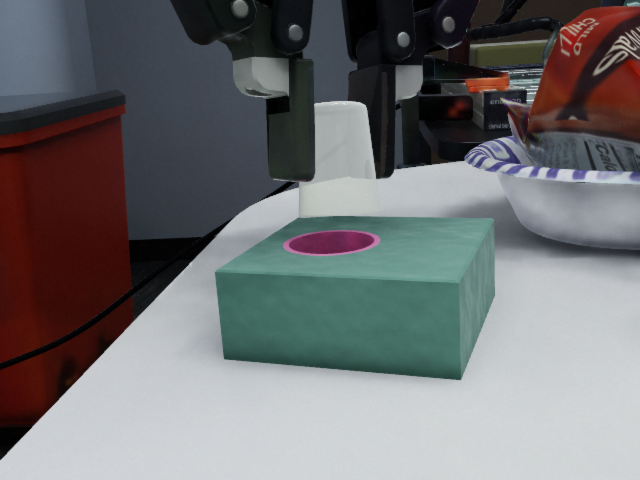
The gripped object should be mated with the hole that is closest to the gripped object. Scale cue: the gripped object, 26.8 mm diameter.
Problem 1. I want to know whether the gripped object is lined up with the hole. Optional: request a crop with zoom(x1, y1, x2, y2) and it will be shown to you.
zoom(230, 40, 470, 280)
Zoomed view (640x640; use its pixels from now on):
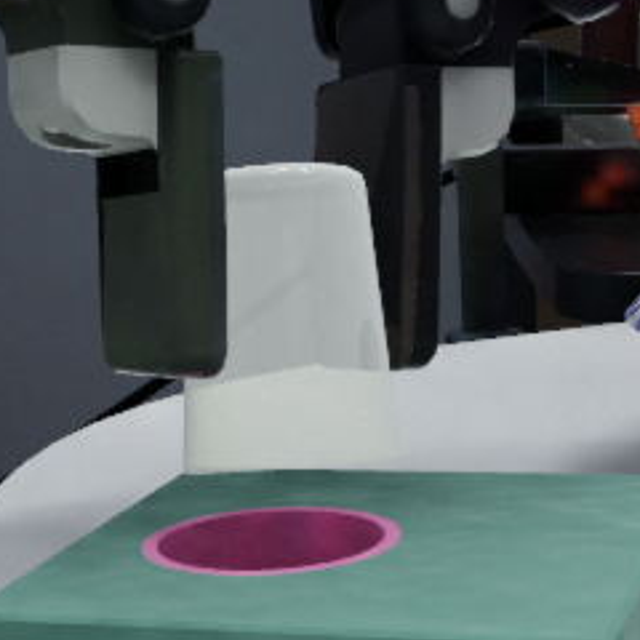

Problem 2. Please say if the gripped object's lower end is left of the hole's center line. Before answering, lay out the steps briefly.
Leading end at (292, 468), hole at (270, 539)
Gap along the axis ≈ 9.6 mm
Pushed straight in, it lands at (296, 543)
Its miss has a component of 25.7 px right
Scale that way ≈ 8.02 px/mm
Offset = 25.7 / 8.02 = 3.2 mm
So: No

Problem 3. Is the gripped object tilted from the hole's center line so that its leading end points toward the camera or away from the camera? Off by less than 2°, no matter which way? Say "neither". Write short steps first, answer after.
If it were straight, the gripped object would be seen about 77° from end-on
It's seen about 90° from end-on
Its top leans 90 - 77 = 13° away from the camera, so its leading end points toward the camera
So: Toward

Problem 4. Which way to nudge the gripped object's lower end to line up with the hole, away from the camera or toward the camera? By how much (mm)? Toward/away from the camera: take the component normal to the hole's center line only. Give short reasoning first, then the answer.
Leading end at (292, 468), hole at (270, 539)
Gap along the axis ≈ 9.6 mm
Pushed straight in, it lands at (296, 543)
Its miss has a component of 5.8 px toward the camera
Scale that way ≈ 2.06 px/mm
Offset = 5.8 / 2.06 = 2.8 mm
So: 2.8 mm away

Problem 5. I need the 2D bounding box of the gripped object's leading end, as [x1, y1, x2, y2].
[184, 461, 401, 474]

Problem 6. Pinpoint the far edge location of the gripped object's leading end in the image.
(291, 468)

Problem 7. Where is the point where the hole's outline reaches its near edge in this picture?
(272, 569)

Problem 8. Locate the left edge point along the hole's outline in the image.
(156, 546)

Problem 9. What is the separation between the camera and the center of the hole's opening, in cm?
25.7 cm

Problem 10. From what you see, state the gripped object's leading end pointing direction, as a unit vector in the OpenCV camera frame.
[0.06, 1.00, 0.02]

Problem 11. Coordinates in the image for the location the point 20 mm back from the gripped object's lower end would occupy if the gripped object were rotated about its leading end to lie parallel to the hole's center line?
(282, 306)
